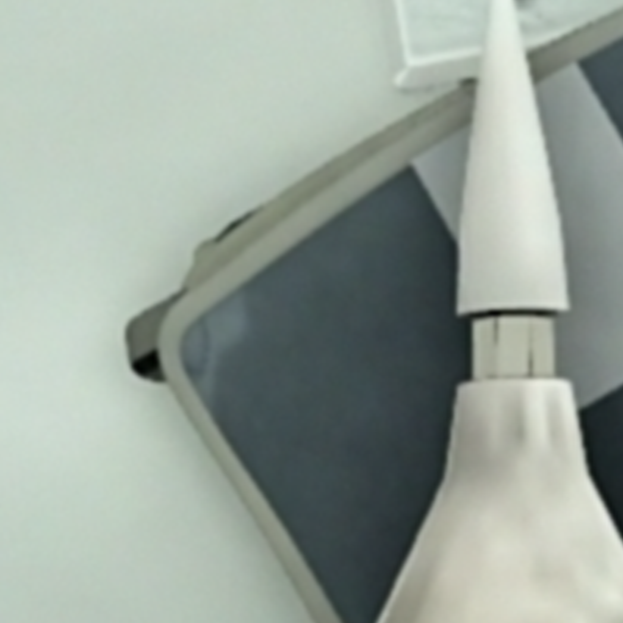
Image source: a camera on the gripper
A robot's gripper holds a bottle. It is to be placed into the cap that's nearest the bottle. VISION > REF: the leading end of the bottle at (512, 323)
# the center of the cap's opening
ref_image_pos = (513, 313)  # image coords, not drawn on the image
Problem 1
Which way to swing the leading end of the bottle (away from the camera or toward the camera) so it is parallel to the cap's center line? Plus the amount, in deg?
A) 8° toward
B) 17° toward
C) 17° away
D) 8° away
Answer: A
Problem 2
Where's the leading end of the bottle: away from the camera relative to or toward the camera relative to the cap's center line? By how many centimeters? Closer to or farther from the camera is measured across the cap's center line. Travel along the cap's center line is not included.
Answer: Hard to tell from this view: probably between 0.80 cm toward and 1.50 cm away. A closer look or another angle would help.
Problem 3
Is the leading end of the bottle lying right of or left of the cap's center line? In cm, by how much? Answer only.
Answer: left, 0.01 cm
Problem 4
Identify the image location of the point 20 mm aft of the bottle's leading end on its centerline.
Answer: (516, 465)
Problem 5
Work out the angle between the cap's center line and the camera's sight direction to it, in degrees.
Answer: 85°
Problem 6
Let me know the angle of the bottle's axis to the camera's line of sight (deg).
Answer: 78°
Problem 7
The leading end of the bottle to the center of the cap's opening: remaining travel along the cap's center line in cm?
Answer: 0.14 cm
